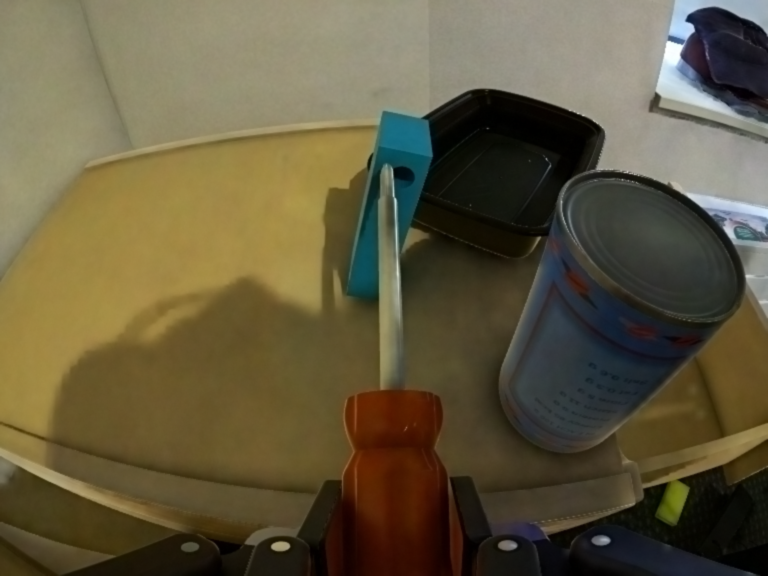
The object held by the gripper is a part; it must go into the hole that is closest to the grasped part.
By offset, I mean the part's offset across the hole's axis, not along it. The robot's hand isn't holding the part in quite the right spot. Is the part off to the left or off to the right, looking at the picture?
It's off to the left.
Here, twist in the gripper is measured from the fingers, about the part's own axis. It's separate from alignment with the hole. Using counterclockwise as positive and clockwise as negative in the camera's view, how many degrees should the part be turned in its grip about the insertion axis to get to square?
+20.0°
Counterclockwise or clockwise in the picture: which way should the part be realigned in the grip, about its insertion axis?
counterclockwise
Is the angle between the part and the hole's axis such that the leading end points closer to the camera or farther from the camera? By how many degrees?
Closer, 11.9°
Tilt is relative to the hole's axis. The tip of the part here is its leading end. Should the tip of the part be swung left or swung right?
It should be swung right.
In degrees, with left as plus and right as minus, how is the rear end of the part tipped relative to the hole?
-3.5°
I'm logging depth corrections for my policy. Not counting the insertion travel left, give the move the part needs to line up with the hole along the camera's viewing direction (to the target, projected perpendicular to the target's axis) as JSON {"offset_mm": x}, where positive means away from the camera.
{"offset_mm": 9.3}
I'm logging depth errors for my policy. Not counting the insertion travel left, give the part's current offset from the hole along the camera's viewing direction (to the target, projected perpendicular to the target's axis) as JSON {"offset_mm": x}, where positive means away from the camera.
{"offset_mm": -9.3}
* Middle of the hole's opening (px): (401, 177)
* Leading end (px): (386, 163)
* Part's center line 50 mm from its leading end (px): (389, 260)
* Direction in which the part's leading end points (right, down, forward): [-0.02, -0.87, 0.49]
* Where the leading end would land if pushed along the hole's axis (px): (386, 159)
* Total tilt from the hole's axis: 12.4°
